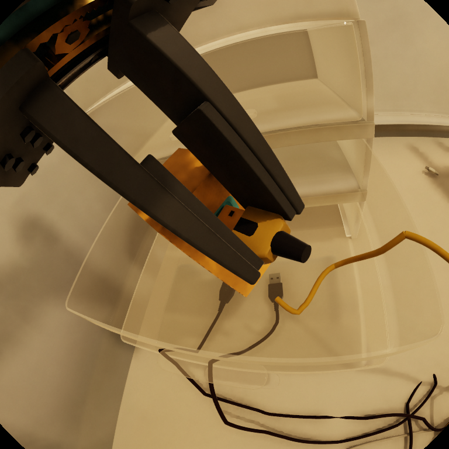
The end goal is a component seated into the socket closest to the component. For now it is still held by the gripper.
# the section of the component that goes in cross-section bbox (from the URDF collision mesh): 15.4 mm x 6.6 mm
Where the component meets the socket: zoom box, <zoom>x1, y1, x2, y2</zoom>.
<zoom>160, 140, 330, 310</zoom>
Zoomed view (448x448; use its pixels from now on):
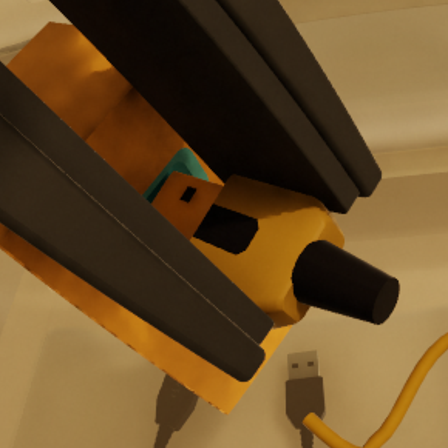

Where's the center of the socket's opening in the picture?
(158, 216)

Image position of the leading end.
(160, 210)

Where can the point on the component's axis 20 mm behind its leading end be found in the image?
(256, 248)

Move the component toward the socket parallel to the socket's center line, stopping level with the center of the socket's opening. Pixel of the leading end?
(149, 204)

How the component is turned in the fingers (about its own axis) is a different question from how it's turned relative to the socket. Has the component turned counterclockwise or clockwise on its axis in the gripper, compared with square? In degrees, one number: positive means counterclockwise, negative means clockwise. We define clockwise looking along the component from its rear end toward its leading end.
6

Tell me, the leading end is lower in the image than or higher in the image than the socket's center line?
Higher

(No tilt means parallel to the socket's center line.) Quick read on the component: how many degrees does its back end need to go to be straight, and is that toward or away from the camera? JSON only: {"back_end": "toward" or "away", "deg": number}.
{"back_end": "away", "deg": 9}

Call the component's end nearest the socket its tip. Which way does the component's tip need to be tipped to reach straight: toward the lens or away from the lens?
Toward the lens, by 9°.

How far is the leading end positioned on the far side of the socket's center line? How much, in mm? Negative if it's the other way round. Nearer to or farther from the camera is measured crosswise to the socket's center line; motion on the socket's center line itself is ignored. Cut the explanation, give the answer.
-3.2

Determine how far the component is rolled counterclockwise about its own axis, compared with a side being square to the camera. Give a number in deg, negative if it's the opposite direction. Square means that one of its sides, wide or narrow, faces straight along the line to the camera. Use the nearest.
-14

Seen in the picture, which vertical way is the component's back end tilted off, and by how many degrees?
Up, 3°

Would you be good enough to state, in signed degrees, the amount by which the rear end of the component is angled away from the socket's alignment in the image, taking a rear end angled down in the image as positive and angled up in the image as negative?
-3°

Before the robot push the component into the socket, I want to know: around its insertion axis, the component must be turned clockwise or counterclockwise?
Clockwise

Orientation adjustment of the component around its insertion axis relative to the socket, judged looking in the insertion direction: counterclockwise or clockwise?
clockwise

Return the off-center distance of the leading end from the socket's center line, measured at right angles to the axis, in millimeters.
3.4 mm
